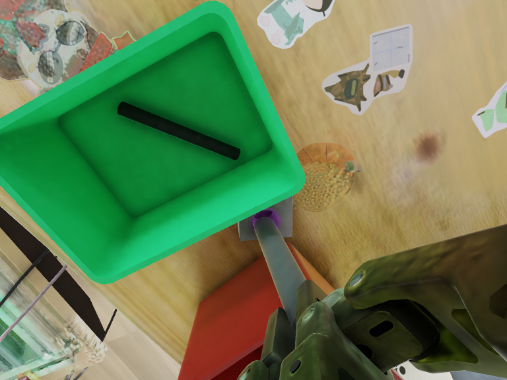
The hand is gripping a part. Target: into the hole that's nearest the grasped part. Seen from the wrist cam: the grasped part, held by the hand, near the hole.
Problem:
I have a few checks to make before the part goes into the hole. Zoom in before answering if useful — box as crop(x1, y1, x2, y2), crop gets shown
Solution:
crop(220, 190, 320, 290)
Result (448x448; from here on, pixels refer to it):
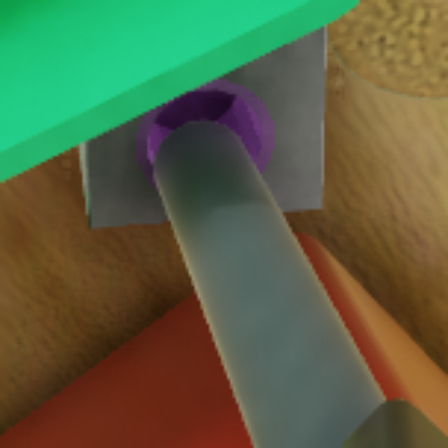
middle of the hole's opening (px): [205, 142]
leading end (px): [198, 160]
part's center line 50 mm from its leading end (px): [267, 309]
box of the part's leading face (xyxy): [152, 117, 244, 203]
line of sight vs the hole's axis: 30 degrees
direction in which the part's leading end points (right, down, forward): [-0.15, -0.28, 0.95]
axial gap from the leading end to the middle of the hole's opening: 1.6 mm
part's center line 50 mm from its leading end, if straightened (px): [253, 347]
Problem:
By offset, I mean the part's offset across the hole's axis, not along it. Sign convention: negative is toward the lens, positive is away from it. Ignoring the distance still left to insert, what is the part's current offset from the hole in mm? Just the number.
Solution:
2.1
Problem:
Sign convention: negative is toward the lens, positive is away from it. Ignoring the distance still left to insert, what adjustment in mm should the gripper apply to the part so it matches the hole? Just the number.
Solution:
-2.1
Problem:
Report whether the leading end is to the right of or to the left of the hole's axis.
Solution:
left
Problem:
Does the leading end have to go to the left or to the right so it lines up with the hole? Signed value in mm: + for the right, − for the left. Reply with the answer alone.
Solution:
+2.0
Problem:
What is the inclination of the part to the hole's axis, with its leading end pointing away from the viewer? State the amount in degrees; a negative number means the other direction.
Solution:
+6
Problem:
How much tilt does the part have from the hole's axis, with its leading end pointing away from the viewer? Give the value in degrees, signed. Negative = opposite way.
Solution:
+6
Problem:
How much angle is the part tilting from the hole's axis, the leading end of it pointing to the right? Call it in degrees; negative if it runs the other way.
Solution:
-4
